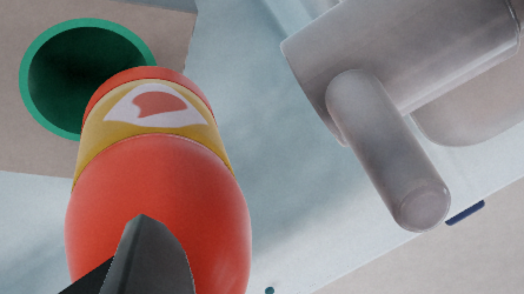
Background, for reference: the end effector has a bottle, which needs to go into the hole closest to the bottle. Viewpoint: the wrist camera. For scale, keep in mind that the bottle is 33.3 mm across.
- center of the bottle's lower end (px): (148, 128)
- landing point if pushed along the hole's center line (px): (143, 87)

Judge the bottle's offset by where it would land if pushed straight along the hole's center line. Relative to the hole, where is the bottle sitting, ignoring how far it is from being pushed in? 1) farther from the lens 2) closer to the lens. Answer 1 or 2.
1

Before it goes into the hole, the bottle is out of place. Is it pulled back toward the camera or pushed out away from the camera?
Pushed out
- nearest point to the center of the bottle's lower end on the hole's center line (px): (89, 124)

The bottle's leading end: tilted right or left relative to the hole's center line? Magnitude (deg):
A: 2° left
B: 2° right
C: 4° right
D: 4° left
B

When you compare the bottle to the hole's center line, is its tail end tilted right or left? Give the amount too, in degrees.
left, 2°

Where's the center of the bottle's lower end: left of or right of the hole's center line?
right

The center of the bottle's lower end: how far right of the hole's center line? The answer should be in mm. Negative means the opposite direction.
14.9
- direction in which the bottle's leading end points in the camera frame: [-0.03, -0.39, 0.92]
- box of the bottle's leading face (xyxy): [83, 64, 213, 187]

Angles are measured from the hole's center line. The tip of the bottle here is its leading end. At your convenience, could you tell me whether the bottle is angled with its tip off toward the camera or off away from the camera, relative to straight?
Away

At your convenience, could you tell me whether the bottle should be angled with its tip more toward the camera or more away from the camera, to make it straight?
Toward
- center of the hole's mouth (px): (89, 83)
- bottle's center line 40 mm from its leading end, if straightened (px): (161, 231)
